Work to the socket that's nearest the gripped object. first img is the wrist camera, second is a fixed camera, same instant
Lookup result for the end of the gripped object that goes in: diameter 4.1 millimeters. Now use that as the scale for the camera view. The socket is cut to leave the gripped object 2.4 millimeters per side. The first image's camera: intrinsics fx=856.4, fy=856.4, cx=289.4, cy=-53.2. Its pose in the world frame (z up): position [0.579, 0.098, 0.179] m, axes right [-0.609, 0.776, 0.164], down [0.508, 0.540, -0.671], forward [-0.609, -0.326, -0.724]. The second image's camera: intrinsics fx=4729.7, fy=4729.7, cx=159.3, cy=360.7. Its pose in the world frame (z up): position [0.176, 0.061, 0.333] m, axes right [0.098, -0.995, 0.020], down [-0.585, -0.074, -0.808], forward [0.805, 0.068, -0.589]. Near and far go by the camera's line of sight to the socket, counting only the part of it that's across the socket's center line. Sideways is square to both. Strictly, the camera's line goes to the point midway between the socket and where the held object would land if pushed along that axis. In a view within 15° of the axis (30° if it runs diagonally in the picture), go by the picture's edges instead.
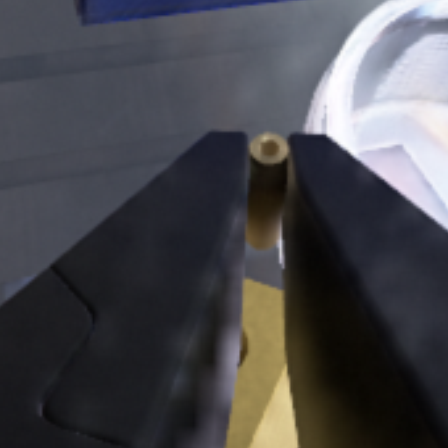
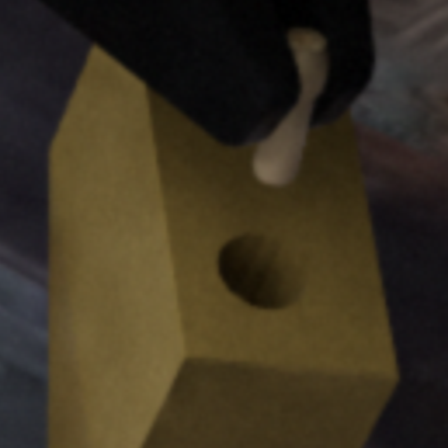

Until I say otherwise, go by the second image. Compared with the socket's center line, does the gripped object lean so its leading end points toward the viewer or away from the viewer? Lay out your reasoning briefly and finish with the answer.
Leading end at [273, 173]
10 mm back along its center line: [293, 87]
If it were straight, that would be at [306, 105]
The difference has a component of 12.6 px away from the viewer
At about 7.83 px/mm, that's 12.6 / 7.83 = 1.6 mm
Its tail end leans asin(1.6 / 10) = 9° that way, so its leading end points toward the viewer
Answer: Toward
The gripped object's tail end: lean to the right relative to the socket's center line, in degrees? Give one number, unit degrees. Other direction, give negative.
-10
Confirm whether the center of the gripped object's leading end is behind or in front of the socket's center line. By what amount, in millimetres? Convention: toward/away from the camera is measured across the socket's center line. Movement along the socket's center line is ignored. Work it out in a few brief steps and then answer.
The second image: leading end at [273, 173], socket at [262, 271]
The first image: leading end at [261, 235], socket at [210, 345]
Let g be the gap along the axis, d the offset away from the second image's camera, and s the offset to the right in the second image
s ≈ -3.1 mm
In the second image it looks 8.6 mm out along the axis: 0.67 g + 0.74 d = 8.6
In the first image it looks 11.0 mm out along the axis: 0.63 g - 0.49 d + 0.6 s = 11.0
Solving: g = 17.3 mm, d = -4.0 mm
Answer: 4.0 mm in front
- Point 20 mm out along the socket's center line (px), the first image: [216, 216]
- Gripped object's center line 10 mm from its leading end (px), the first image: [266, 181]
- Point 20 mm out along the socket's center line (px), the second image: [326, 141]
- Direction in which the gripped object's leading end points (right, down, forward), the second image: [-0.17, 0.76, 0.63]
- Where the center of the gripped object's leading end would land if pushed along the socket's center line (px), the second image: [219, 286]
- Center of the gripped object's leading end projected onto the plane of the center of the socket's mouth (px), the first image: [253, 344]
